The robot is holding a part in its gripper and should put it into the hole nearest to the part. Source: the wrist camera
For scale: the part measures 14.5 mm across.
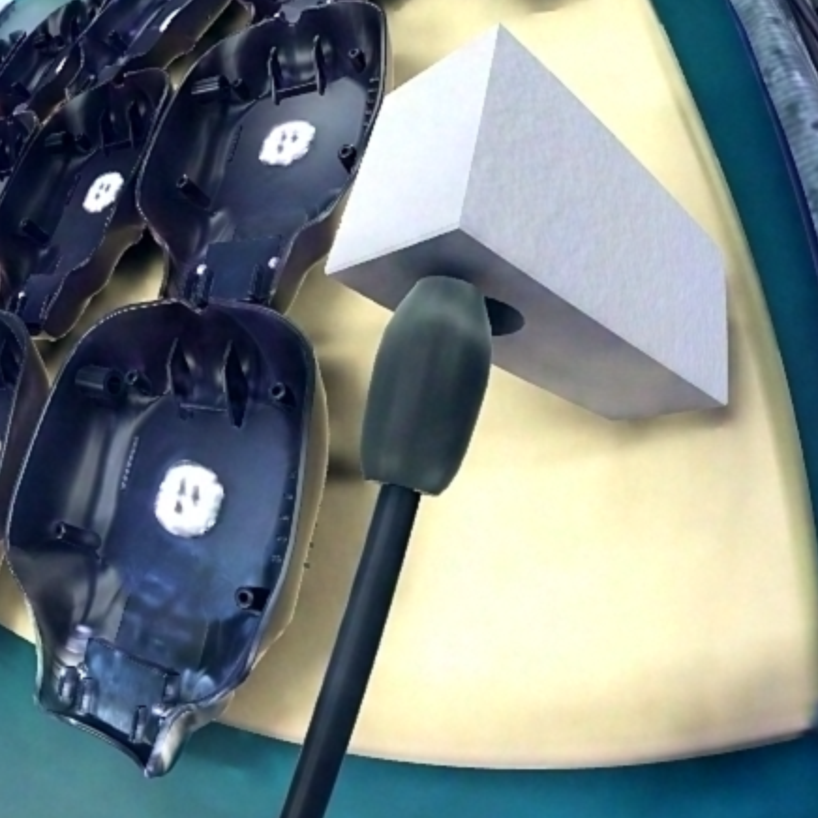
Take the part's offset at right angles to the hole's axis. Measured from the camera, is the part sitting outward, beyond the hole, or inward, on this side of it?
Inward
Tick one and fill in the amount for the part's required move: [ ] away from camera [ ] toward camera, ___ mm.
Away from camera, 10.9 mm
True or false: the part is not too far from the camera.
True
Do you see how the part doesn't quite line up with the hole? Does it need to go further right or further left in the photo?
It needs to go further right.
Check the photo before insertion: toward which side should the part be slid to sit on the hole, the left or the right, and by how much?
The right, 4.0 mm
